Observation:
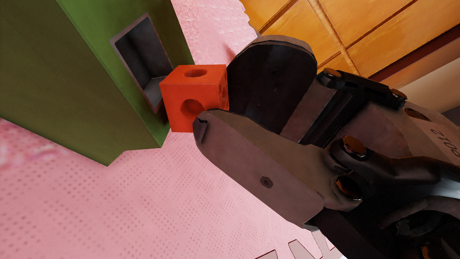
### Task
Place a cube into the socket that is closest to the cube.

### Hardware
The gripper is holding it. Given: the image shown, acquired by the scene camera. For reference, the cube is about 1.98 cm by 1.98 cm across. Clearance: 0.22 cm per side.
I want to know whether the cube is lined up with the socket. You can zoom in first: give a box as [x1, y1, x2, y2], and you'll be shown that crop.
[50, 0, 290, 240]
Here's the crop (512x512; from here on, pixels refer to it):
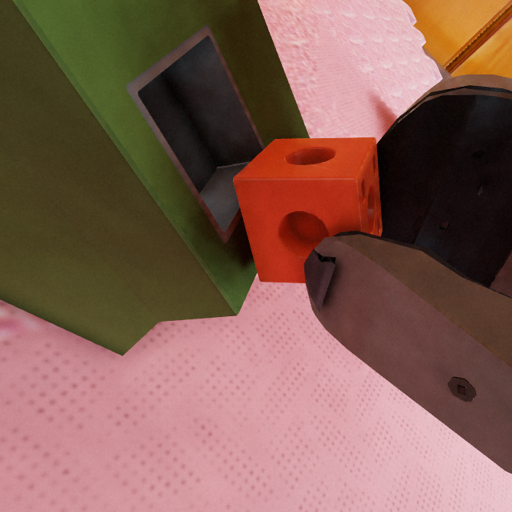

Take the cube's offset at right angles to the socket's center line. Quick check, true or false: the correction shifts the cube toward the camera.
True

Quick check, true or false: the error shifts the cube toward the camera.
False

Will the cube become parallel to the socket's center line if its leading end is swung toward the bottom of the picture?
Yes

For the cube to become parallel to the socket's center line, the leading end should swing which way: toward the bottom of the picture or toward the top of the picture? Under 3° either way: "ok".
Down

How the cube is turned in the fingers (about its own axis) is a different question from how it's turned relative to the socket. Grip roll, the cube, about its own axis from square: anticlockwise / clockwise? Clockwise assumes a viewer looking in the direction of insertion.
Clockwise

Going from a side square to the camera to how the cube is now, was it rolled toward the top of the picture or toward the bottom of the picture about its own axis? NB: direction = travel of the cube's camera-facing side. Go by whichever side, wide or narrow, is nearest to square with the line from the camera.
Down

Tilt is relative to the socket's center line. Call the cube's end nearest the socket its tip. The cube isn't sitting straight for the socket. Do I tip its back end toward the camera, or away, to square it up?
Toward

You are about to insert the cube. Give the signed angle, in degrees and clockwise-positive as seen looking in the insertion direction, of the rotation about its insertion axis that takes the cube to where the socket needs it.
-10°

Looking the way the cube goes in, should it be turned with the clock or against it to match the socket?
Against it

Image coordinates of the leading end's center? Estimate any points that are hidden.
(266, 208)

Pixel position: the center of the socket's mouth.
(216, 133)

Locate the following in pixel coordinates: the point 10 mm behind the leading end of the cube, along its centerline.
(319, 208)

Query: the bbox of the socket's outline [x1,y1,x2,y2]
[136, 34, 267, 234]

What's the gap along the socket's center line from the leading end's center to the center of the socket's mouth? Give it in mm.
3.7 mm

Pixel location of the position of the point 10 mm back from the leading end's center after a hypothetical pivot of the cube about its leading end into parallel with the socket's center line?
(316, 201)

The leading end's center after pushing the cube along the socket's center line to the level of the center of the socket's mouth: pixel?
(248, 211)
